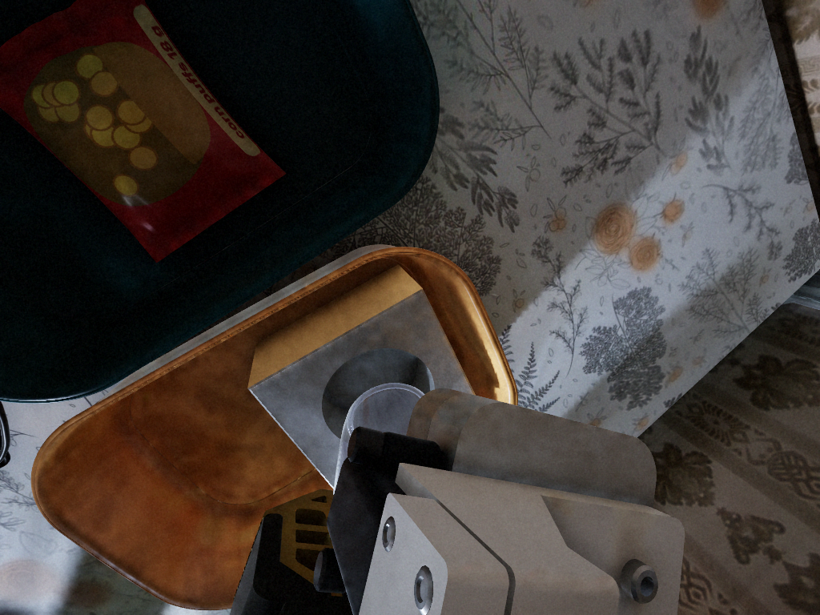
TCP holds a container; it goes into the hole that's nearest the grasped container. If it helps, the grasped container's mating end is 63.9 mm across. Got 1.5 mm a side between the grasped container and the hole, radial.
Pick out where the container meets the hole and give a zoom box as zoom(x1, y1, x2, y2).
zoom(290, 280, 520, 510)
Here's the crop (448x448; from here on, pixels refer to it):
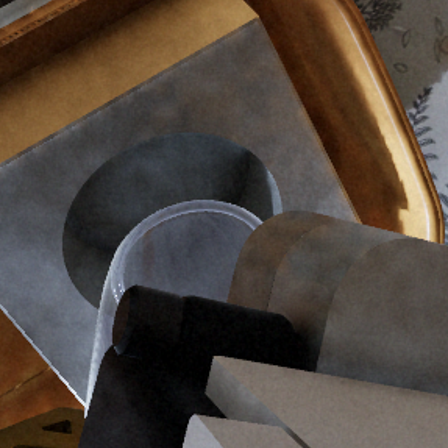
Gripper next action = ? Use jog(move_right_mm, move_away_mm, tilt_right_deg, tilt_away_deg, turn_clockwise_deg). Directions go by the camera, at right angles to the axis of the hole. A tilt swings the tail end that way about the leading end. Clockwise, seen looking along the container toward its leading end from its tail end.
jog(-1.3, -9.4, 4, -3, 0)
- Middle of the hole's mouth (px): x=176, y=233
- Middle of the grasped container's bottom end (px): x=193, y=267
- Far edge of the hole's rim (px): x=206, y=315
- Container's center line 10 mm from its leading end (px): x=199, y=290
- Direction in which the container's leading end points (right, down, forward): [-0.22, -0.41, 0.89]
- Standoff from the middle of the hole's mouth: 6 mm
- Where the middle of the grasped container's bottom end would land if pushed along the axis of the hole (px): x=189, y=255
